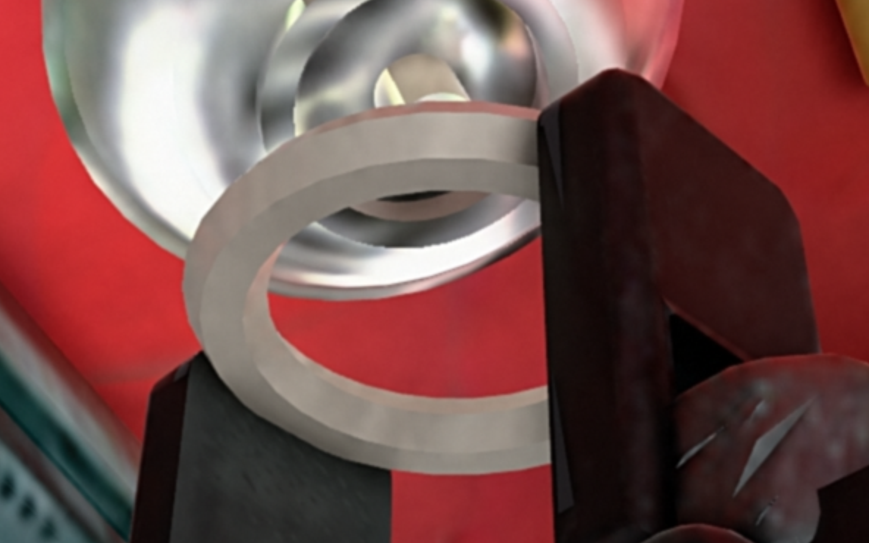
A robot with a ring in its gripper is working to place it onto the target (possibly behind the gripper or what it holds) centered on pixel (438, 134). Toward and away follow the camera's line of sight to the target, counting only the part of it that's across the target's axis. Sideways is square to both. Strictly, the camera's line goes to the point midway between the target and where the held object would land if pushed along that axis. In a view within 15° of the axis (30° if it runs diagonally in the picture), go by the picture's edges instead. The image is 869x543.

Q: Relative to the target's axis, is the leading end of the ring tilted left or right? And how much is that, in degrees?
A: Right, 20°
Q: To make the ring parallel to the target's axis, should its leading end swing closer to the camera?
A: No
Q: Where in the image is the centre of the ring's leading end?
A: (454, 277)
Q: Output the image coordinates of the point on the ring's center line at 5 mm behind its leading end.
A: (454, 327)
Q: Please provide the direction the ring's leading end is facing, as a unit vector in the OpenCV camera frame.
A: [0.00, -0.76, 0.64]
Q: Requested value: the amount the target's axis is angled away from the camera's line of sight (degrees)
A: 30°
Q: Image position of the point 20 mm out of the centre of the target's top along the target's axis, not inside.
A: (498, 245)
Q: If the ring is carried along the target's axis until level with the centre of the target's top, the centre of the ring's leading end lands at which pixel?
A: (389, 142)
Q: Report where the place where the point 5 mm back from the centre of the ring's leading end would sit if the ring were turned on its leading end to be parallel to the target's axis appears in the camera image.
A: (471, 311)
